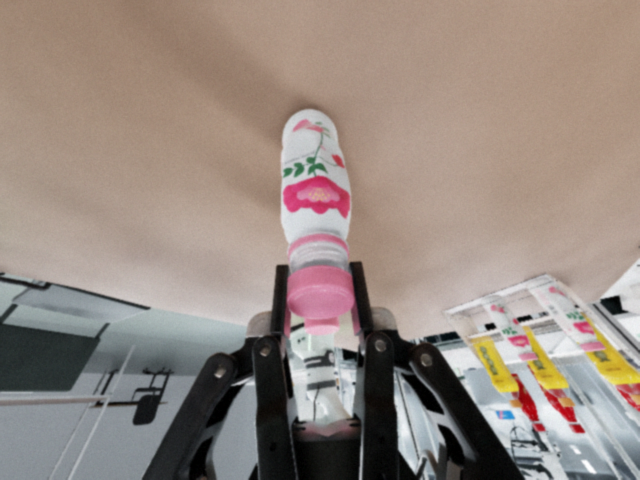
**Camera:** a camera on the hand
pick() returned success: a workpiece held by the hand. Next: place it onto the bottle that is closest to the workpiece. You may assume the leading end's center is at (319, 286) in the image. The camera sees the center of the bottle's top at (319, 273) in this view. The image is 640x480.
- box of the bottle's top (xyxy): [291, 257, 347, 286]
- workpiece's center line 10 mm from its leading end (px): (320, 301)
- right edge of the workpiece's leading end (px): (354, 284)
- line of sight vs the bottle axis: 60°
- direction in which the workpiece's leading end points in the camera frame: [-0.04, -0.70, 0.71]
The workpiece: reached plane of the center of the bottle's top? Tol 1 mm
no
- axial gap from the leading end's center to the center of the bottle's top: 8.9 mm
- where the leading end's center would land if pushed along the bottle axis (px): (319, 273)
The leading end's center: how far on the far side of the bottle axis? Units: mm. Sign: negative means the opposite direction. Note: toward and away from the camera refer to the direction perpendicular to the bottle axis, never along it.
-0.4
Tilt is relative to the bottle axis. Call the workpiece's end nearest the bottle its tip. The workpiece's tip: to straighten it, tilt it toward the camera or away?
Toward, by 6°.
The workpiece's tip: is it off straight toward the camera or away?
Away, by 6°.
